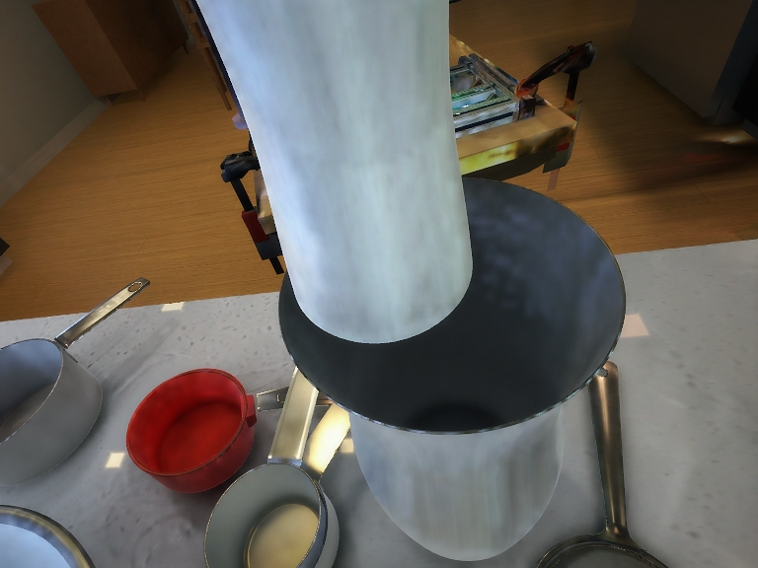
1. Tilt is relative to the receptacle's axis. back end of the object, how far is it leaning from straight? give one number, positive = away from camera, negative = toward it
-6°
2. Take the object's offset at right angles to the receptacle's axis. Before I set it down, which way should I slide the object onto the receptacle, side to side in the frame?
Right
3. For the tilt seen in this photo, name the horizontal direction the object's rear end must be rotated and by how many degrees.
Left, 2°
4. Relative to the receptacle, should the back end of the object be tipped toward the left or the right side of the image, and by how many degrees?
Toward the left side, 2 degrees
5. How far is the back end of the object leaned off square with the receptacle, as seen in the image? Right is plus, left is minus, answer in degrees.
2°
